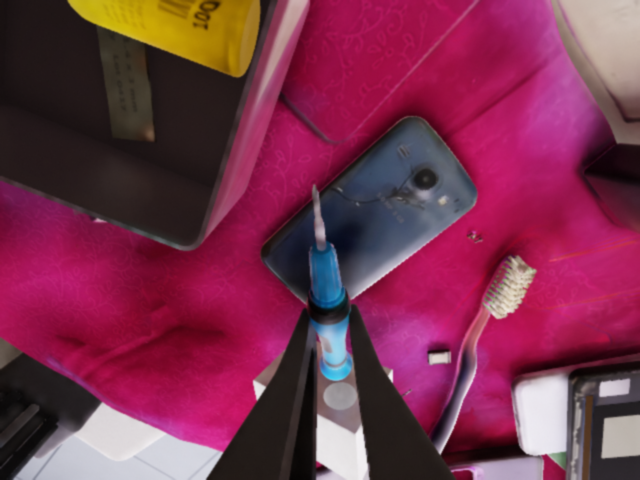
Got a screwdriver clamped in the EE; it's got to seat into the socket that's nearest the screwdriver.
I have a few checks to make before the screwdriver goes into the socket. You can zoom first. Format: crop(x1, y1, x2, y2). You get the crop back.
crop(240, 260, 440, 460)
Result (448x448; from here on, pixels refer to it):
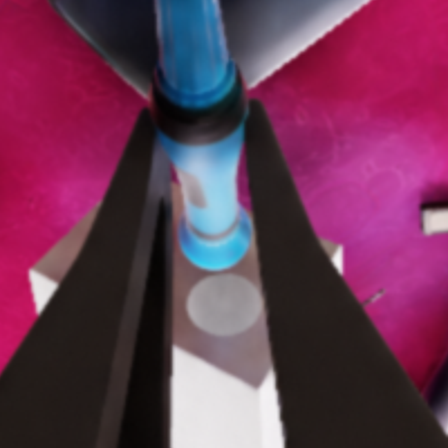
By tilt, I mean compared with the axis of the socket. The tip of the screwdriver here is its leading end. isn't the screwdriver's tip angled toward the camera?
no
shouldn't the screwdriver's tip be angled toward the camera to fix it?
yes
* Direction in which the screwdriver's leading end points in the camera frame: [0.08, 0.66, 0.75]
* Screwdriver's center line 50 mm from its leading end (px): (203, 134)
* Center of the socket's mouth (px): (224, 303)
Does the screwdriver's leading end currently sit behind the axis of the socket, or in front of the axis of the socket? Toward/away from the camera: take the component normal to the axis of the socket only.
Behind
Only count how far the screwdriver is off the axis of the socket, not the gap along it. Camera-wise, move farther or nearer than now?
Nearer
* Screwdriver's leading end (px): (214, 232)
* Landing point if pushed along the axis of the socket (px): (219, 296)
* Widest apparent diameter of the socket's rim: 74 px
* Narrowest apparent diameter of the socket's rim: 62 px
